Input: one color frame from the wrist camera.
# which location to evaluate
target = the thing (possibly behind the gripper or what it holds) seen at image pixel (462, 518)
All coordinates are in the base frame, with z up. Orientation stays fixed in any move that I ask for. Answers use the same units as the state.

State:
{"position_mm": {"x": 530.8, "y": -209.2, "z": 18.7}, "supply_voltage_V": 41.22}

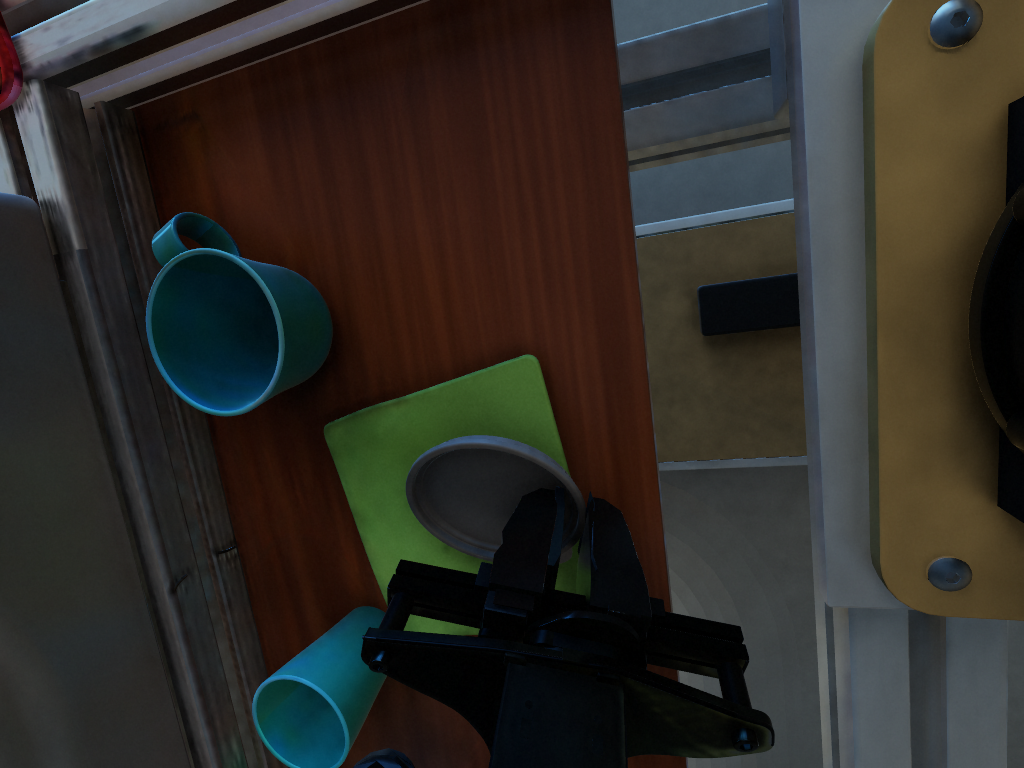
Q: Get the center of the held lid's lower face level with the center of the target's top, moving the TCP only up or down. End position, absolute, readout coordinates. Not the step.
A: {"x": 530.8, "y": -209.2, "z": 5.2}
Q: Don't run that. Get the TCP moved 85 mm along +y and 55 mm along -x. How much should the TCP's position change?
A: {"x": -55.0, "y": 85.0, "z": 0.0}
